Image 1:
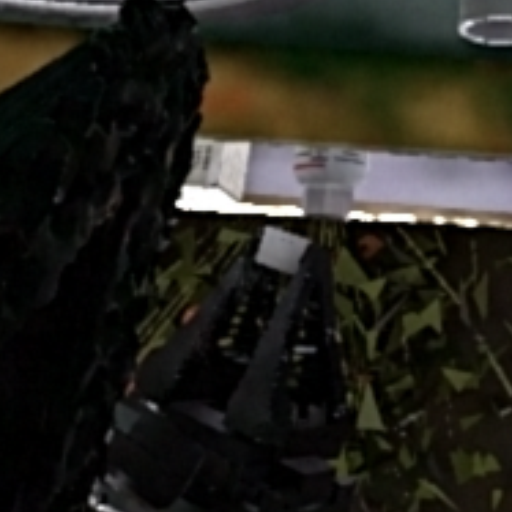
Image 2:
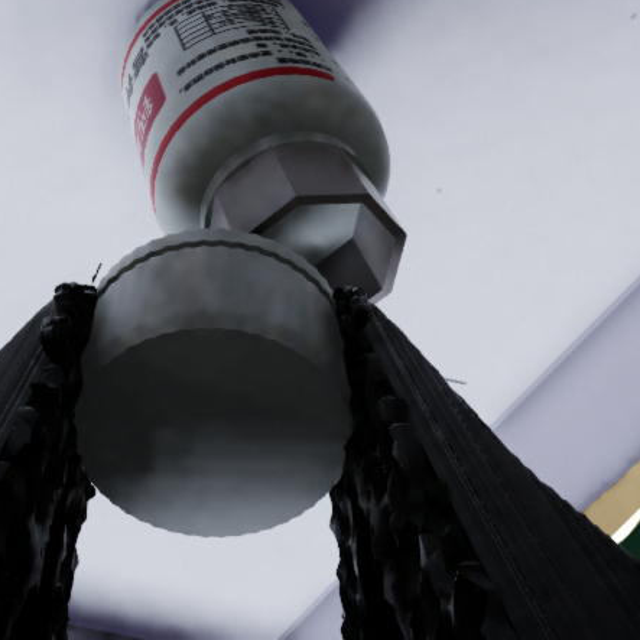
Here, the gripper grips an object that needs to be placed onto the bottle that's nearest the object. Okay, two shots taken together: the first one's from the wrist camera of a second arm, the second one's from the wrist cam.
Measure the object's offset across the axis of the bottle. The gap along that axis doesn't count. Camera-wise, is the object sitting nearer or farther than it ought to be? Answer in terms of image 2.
nearer
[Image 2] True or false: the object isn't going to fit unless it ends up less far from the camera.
False
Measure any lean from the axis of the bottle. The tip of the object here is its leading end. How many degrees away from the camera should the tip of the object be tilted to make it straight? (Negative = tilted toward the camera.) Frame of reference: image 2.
-9.5°
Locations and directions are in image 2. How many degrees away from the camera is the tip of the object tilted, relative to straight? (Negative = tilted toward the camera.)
9.5°
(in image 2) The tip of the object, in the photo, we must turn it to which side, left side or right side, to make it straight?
left
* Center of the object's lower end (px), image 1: (297, 236)
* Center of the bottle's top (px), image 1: (325, 216)
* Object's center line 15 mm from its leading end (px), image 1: (285, 269)
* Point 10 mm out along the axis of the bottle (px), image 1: (323, 239)
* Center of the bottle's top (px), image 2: (317, 268)
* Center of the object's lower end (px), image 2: (214, 336)
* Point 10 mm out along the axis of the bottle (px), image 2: (344, 324)
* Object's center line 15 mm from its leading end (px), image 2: (211, 436)
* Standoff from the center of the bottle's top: 8.7 mm
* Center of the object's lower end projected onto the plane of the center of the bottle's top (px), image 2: (198, 285)
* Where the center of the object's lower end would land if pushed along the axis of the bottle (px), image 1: (299, 217)
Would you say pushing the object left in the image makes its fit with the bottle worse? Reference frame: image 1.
Yes
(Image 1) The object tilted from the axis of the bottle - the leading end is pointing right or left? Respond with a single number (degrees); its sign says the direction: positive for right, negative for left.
14.1
